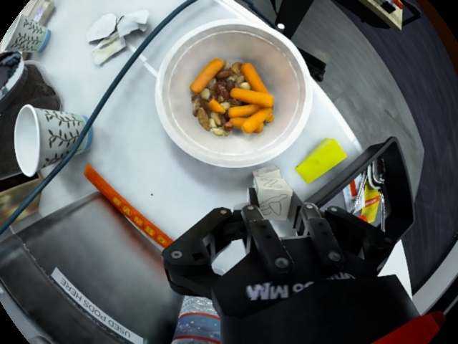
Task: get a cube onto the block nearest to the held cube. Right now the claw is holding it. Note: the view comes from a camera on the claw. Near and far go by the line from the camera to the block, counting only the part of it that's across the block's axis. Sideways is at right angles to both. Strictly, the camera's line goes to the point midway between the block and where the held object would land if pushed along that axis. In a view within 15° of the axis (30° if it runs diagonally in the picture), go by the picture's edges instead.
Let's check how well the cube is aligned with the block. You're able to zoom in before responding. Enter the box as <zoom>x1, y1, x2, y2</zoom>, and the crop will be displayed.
<zoom>210, 130, 310, 230</zoom>
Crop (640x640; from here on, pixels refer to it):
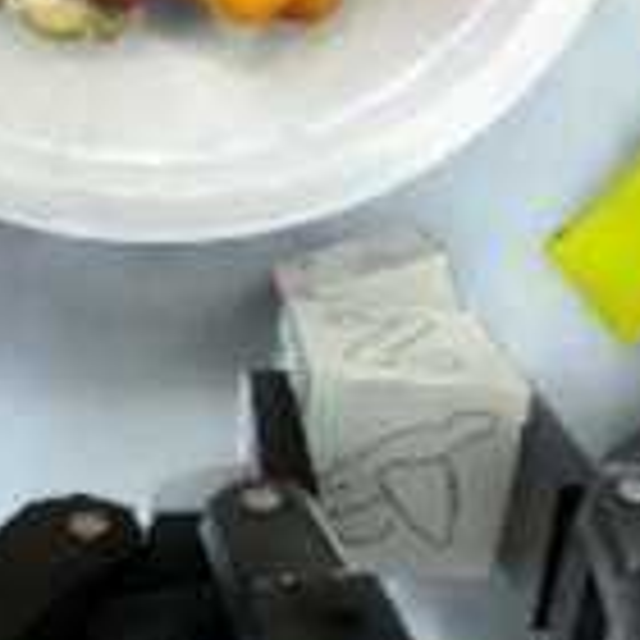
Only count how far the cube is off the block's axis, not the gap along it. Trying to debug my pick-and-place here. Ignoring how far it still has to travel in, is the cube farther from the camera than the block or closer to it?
Closer
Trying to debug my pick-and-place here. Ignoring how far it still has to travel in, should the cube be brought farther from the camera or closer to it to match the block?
Farther
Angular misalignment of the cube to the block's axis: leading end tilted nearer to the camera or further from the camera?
nearer
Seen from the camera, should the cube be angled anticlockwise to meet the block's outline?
Yes
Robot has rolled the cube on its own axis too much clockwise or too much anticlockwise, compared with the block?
clockwise
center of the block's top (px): [386, 354]
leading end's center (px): [368, 395]
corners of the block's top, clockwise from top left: [280, 301], [448, 249], [487, 403], [325, 454]
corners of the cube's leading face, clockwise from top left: [283, 298], [477, 312], [445, 484], [260, 474]
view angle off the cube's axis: 26°
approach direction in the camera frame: [0.05, -0.22, 0.97]
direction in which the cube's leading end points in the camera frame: [0.02, -0.30, 0.95]
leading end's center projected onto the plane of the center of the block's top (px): [346, 350]
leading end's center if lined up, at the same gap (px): [413, 399]
